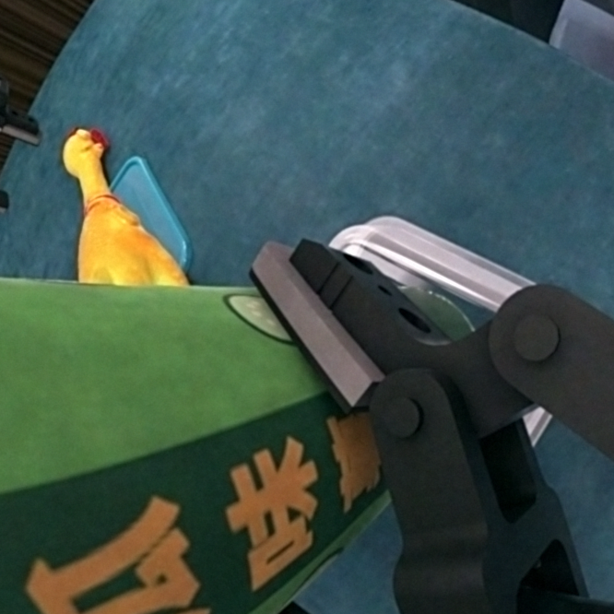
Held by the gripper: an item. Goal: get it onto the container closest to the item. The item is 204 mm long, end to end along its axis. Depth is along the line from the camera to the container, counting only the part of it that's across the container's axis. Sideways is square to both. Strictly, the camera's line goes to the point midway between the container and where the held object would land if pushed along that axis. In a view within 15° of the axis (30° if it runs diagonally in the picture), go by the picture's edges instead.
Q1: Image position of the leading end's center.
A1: [406, 364]

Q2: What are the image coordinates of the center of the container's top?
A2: [401, 363]

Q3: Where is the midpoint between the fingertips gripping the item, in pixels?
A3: [219, 387]

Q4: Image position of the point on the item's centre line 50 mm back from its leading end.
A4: [350, 390]

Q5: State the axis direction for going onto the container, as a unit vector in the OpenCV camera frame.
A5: [0.32, 0.16, 0.93]

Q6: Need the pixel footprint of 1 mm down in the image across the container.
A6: 2.3

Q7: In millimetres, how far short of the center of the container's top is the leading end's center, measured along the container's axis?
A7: 6 mm

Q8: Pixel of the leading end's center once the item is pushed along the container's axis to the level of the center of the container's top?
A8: [410, 363]

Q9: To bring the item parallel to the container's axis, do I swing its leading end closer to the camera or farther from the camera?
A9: farther

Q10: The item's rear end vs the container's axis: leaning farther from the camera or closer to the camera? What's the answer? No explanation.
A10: farther

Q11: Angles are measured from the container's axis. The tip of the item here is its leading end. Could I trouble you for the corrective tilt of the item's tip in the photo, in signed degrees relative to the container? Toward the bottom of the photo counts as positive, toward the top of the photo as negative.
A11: +2°

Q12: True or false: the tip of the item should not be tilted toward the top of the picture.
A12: True

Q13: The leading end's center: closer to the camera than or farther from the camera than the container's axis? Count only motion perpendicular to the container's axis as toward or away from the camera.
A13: closer
